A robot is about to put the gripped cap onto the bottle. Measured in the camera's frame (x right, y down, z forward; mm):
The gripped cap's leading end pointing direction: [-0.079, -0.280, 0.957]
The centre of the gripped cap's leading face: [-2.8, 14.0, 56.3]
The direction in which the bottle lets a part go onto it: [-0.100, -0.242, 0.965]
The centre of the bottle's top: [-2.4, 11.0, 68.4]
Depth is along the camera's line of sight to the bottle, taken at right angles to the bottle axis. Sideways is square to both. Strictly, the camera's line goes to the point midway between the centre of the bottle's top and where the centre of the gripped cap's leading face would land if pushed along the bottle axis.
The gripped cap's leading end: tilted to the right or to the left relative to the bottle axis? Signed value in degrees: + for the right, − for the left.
1

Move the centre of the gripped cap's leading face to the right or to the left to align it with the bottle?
right

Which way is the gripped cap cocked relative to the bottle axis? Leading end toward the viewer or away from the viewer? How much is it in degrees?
2° toward

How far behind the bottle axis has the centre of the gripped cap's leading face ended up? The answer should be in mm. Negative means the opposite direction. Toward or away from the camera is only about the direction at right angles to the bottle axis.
-0.2
